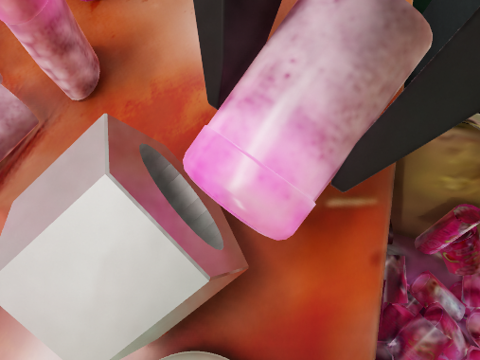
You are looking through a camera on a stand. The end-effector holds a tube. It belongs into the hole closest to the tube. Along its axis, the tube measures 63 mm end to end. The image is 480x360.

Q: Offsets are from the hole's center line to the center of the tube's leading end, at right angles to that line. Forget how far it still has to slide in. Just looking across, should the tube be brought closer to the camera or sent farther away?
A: farther away
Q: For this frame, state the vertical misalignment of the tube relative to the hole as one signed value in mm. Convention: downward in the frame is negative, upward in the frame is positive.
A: -10.9 mm
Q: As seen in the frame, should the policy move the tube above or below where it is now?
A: Above
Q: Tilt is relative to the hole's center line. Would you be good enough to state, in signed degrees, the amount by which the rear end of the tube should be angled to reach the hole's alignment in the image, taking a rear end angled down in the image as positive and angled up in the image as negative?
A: +14°
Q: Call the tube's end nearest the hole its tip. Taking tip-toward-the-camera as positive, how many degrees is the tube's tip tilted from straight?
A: 4 degrees
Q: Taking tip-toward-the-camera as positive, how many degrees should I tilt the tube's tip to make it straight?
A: -4 degrees
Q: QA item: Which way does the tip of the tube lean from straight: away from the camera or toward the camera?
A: The tip leans 4° toward the camera.
